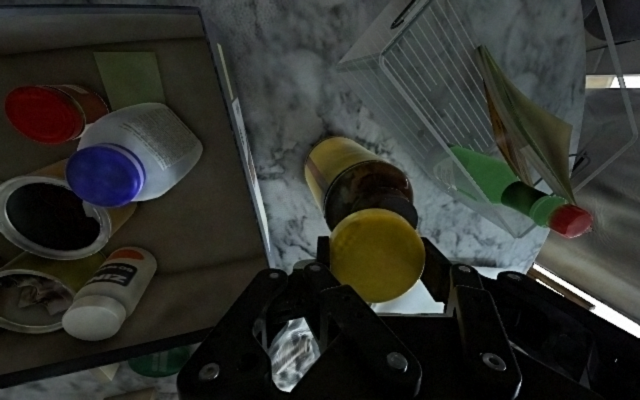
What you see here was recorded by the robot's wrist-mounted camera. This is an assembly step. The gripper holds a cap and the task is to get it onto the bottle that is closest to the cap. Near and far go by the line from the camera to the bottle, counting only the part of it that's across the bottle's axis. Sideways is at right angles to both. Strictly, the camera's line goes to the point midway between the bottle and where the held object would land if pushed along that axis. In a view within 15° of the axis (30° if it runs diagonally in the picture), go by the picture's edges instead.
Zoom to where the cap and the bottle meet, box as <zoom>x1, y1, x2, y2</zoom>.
<zoom>260, 120, 470, 330</zoom>
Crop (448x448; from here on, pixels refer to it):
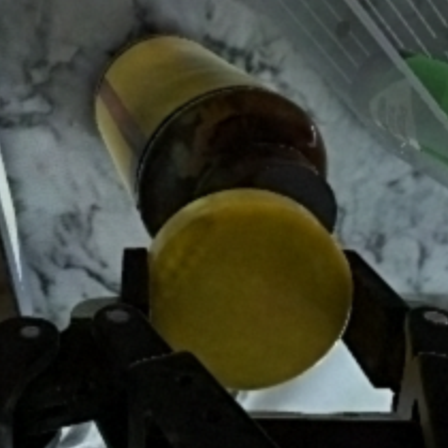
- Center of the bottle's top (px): (273, 230)
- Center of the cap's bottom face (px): (238, 279)
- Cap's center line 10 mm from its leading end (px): (244, 296)
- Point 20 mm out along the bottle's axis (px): (300, 261)
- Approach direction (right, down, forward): [-0.21, -0.41, 0.89]
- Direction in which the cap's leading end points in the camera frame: [0.03, -0.28, 0.96]
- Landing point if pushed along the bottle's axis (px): (204, 227)
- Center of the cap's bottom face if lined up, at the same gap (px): (317, 280)
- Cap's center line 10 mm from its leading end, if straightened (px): (252, 300)
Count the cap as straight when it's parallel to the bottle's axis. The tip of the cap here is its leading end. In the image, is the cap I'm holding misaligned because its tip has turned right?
Yes
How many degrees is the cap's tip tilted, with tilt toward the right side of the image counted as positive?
6°
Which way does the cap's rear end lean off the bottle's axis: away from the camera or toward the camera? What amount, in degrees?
15° toward
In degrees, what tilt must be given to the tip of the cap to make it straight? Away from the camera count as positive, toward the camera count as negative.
-15°
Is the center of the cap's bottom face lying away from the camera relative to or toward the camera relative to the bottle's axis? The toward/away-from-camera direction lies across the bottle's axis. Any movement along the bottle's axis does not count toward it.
Toward
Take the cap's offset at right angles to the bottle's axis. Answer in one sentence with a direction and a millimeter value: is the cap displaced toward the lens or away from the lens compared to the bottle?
It is displaced 19 mm toward the lens.
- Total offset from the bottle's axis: 27 mm
